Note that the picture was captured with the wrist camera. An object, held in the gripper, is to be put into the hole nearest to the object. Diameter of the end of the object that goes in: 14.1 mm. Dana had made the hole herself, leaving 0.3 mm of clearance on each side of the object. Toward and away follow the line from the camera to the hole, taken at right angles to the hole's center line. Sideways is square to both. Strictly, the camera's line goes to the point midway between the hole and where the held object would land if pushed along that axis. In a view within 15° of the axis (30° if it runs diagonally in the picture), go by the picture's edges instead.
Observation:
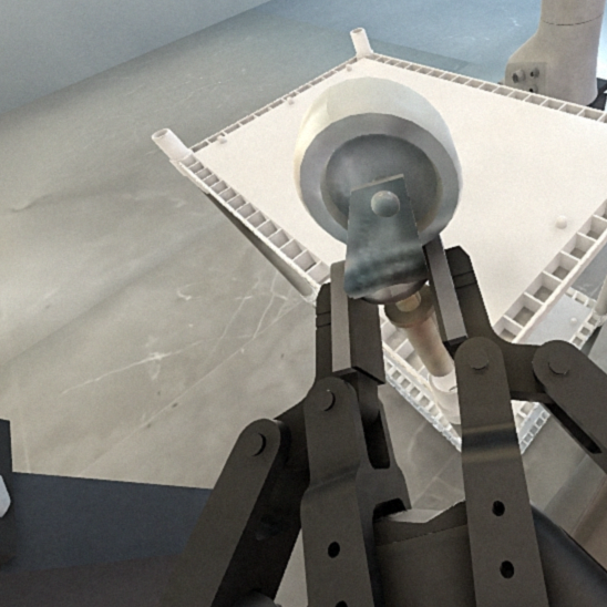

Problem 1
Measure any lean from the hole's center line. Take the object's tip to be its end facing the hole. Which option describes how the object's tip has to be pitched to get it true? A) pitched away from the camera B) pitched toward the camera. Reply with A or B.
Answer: A
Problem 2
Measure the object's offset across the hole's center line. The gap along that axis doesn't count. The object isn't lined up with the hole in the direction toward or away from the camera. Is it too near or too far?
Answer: Too far
